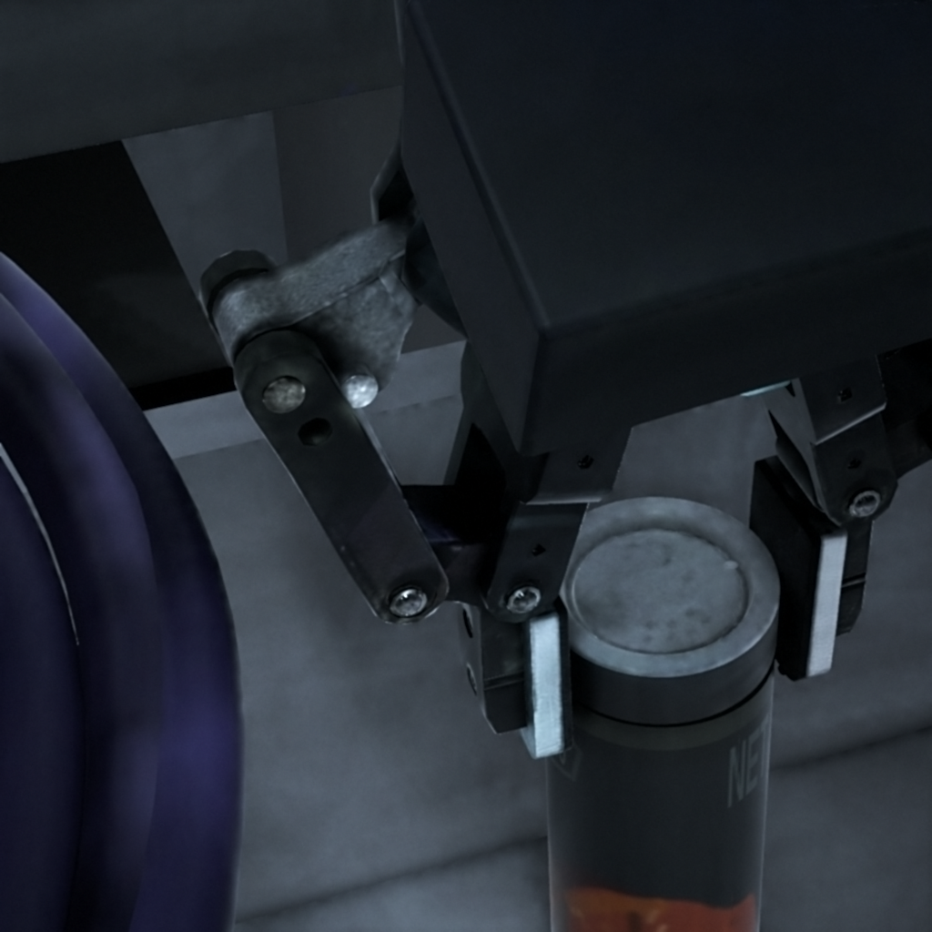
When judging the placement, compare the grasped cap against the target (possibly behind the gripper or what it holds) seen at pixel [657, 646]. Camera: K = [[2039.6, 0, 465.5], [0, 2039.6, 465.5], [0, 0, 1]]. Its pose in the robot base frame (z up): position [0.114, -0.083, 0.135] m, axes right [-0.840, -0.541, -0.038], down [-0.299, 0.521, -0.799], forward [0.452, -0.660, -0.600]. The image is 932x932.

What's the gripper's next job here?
Swing the grasped cap's tail end 7 degrees away from the camera, pivoting on its bottom. Move the grasped cap 2.9 mm away from the camera. Then slide it straight on.
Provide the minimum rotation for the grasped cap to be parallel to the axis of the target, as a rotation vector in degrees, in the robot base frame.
[6, 3, 0]
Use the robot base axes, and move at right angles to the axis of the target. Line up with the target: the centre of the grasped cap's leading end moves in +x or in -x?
+x
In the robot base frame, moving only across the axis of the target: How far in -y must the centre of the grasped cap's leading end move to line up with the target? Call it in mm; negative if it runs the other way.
+2.7
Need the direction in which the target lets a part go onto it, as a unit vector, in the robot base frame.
[0.00, 0.00, -1.00]
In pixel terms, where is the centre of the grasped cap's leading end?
[656, 632]
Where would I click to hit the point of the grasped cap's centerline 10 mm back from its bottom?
[657, 592]
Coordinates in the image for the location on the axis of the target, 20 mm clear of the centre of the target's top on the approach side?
[659, 557]
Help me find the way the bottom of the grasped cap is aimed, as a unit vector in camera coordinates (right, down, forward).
[0.05, 0.72, 0.69]
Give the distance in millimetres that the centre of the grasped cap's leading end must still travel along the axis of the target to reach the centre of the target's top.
5.8 mm
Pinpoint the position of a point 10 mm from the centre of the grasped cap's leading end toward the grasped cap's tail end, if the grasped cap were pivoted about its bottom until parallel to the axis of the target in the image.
[657, 587]
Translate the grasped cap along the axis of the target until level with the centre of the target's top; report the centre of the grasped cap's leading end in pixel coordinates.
[656, 657]
